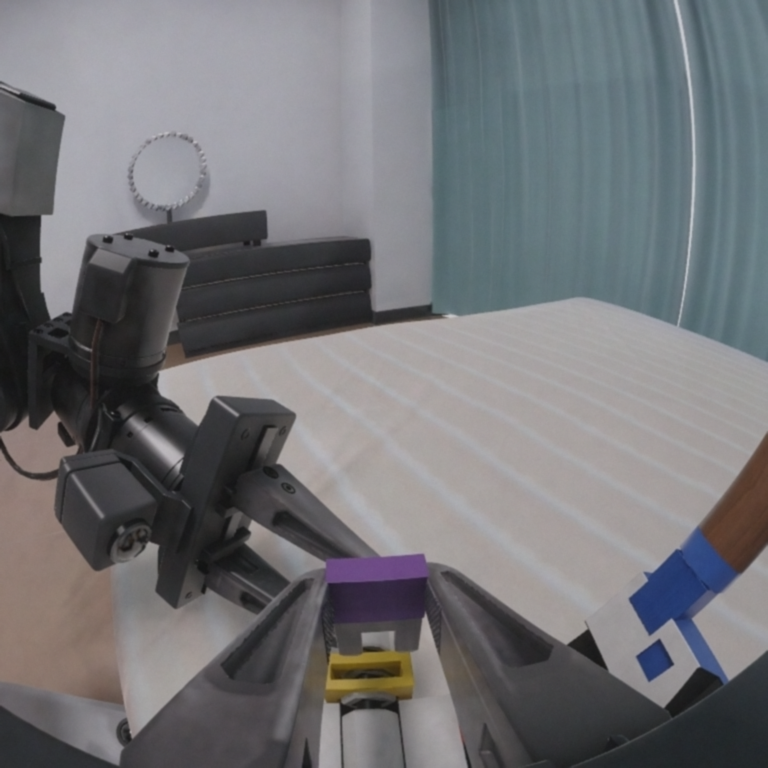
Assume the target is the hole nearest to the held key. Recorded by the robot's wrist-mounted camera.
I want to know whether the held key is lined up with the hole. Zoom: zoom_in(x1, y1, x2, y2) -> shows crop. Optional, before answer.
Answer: zoom_in(300, 550, 450, 700)
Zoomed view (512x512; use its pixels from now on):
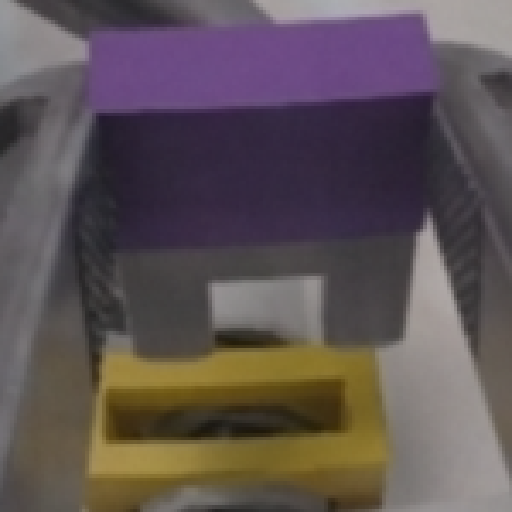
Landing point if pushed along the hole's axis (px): (271, 415)
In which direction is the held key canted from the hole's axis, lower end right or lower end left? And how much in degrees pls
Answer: 0.4° left
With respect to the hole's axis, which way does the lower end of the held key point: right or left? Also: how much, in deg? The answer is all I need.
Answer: 0.4° left
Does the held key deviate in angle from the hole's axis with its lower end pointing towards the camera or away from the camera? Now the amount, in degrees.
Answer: 4.6° towards
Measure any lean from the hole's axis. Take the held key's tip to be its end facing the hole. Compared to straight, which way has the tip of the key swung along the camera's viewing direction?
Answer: Toward the camera
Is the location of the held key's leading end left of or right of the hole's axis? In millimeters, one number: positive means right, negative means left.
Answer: 5
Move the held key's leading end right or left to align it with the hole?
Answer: Left
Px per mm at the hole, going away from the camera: 8.4
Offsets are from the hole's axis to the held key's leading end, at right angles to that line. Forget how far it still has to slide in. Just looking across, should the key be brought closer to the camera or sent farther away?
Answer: farther away
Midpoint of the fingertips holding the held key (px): (261, 119)
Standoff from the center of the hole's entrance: 18 mm
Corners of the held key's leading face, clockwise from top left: (144, 343), (389, 327), (393, 351), (144, 367)
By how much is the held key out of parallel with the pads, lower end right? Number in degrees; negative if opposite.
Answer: 0.0
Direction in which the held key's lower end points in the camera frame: [0.00, 0.94, 0.35]
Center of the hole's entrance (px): (225, 412)
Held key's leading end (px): (268, 350)
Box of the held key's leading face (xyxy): [144, 327, 393, 367]
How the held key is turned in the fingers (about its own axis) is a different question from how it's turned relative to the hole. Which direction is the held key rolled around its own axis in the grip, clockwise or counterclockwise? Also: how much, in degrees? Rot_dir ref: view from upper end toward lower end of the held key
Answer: 1.2° counterclockwise
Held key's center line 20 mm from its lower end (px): (265, 237)
